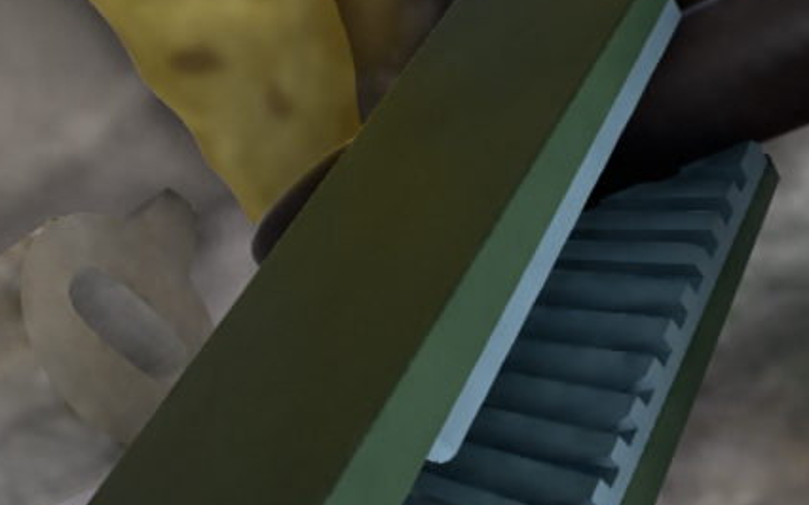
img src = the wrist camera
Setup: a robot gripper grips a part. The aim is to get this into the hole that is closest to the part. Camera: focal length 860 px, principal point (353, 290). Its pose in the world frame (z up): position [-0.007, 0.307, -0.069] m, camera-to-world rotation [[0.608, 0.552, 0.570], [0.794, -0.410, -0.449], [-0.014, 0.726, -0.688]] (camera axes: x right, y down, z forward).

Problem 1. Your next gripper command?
Swing the part's tail end 4° toward the top of the picture and 5° further from the camera, pivoting on its leading end. Move the part 1.8 mm toward the top of the picture and 4.5 mm nearer to the camera. Then slide it straight in.

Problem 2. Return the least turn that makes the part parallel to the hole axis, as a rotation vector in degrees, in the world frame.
[-7, 0, 0]

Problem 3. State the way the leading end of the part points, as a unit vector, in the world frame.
[-0.01, -0.99, -0.12]

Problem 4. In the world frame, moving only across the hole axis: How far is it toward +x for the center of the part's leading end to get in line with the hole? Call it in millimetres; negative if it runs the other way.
-4.0

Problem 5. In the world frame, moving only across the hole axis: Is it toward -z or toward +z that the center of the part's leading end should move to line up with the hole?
+z

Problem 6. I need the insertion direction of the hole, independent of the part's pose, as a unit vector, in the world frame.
[0.00, -1.00, 0.00]

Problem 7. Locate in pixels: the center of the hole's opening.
(131, 326)

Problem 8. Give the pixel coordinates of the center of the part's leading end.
(266, 265)

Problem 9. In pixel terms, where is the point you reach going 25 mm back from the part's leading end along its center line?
(426, 192)

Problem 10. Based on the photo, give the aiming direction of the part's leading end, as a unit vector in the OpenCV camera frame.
[-0.79, 0.32, 0.52]

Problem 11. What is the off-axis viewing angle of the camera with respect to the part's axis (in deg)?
54

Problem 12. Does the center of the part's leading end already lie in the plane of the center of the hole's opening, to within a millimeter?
No

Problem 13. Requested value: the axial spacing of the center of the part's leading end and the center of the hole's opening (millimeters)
20.7

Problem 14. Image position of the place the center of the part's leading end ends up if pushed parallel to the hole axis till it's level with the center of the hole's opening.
(157, 327)
